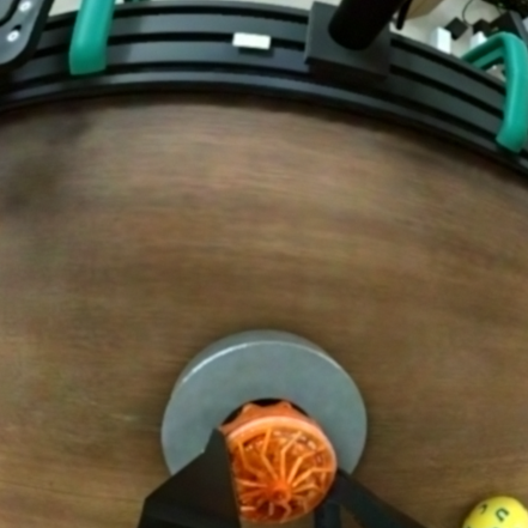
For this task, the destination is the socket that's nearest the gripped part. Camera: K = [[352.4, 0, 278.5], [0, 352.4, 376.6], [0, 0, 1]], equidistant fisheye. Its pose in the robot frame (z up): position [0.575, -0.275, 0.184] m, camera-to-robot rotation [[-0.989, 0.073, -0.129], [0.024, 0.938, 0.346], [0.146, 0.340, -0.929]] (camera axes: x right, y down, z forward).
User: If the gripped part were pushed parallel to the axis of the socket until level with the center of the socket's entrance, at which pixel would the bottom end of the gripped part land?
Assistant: (263, 429)
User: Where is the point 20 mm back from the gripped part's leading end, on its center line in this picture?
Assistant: (274, 472)
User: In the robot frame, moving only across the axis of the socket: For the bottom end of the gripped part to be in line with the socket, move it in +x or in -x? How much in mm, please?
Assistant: 1.5 mm -x
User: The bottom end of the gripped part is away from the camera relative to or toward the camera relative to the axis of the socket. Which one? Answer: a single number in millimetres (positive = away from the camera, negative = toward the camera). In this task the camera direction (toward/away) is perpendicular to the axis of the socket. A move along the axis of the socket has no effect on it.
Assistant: -9.4
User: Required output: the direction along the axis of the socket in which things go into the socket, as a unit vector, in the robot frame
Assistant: [0.00, 0.00, -1.00]
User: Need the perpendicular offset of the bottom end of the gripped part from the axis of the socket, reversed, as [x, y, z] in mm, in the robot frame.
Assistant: [-1.5, 9.3, 0.0]
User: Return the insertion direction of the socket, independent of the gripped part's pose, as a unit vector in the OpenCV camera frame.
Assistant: [-0.15, -0.34, 0.93]
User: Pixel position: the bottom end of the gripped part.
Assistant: (268, 448)
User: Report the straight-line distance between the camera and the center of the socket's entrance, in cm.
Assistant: 18.5 cm
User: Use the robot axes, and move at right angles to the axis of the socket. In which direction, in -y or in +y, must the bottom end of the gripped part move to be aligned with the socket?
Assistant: +y
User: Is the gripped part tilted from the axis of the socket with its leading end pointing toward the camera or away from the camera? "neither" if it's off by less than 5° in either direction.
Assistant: neither
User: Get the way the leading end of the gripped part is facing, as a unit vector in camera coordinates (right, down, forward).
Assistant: [-0.15, -0.32, 0.94]
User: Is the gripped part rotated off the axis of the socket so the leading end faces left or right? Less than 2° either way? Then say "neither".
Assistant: neither
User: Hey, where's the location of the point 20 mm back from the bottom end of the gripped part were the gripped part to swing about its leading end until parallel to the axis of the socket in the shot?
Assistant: (273, 473)
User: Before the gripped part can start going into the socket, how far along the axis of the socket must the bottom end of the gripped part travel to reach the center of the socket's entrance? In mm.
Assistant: 19.3 mm
